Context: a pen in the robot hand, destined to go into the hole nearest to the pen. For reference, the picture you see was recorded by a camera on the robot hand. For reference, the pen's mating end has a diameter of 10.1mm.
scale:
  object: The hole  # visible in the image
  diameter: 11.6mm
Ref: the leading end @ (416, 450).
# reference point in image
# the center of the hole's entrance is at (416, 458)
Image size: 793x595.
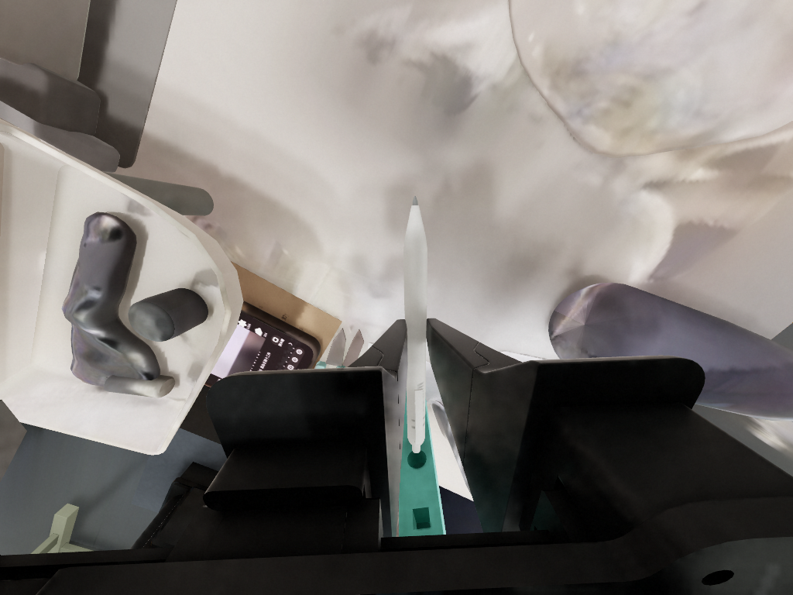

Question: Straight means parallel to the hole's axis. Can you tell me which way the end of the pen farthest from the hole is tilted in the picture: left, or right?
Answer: Right

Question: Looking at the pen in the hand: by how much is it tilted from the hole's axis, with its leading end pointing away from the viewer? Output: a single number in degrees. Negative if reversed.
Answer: 3

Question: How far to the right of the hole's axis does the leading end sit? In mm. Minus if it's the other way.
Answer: 0.8
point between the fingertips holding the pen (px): (413, 329)
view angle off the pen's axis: 37°
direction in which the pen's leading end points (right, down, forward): [0.03, 0.94, 0.34]

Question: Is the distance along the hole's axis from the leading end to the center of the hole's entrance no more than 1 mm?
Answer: no
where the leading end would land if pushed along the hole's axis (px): (417, 455)
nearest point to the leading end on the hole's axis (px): (415, 453)
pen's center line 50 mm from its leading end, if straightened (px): (399, 382)
